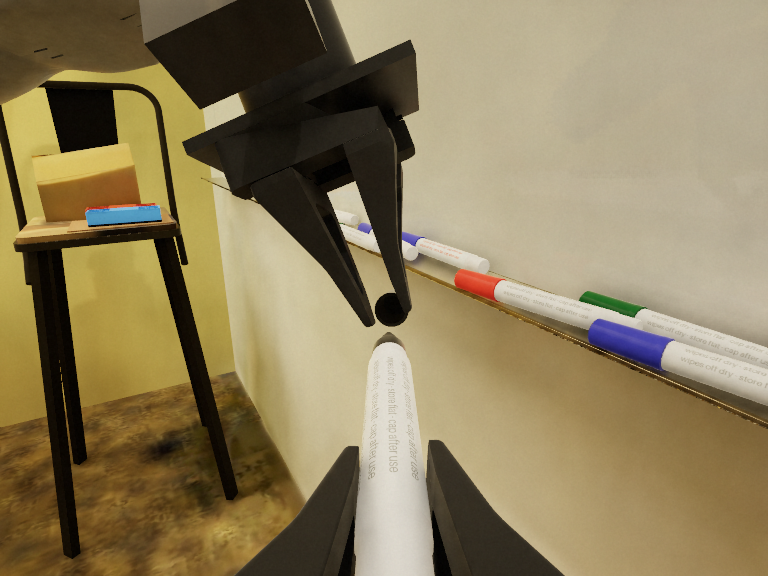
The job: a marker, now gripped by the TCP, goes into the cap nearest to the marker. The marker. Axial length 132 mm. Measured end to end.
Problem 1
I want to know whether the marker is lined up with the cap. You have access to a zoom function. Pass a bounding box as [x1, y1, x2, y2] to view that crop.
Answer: [330, 260, 430, 360]
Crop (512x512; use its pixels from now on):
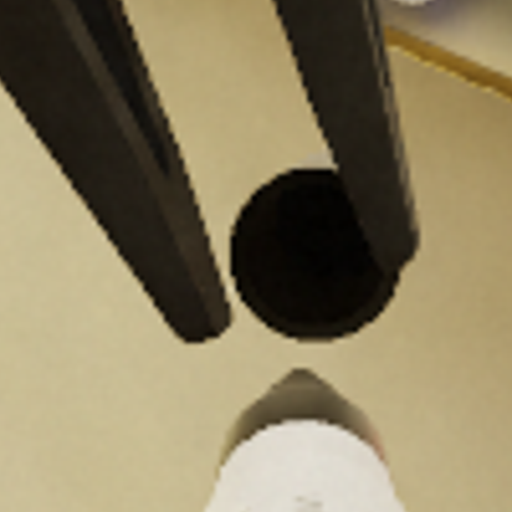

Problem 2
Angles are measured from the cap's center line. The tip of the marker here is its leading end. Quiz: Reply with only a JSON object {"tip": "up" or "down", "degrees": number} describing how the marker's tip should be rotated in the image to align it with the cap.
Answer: {"tip": "down", "degrees": 11}

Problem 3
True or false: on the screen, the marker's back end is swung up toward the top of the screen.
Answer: False

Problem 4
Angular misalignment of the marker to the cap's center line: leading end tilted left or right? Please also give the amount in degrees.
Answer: Left, 4°

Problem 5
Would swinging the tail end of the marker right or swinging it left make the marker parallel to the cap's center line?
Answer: Left

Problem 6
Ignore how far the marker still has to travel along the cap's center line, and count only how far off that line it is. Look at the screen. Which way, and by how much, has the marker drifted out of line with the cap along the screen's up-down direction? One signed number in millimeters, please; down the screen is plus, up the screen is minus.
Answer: +6.9 mm

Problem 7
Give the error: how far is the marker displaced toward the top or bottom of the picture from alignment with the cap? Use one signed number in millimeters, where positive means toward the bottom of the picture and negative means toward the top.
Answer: +6.9 mm

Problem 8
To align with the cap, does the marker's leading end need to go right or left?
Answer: Left
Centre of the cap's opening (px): (315, 255)
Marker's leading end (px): (300, 380)
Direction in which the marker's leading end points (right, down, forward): [0.00, -0.26, 0.97]
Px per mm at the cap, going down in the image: 9.9

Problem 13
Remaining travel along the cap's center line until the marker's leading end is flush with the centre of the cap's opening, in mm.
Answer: Can't tell exactly from nearly end-on: about 26 to 51 mm. A side view would settle it.
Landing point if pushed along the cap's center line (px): (324, 323)
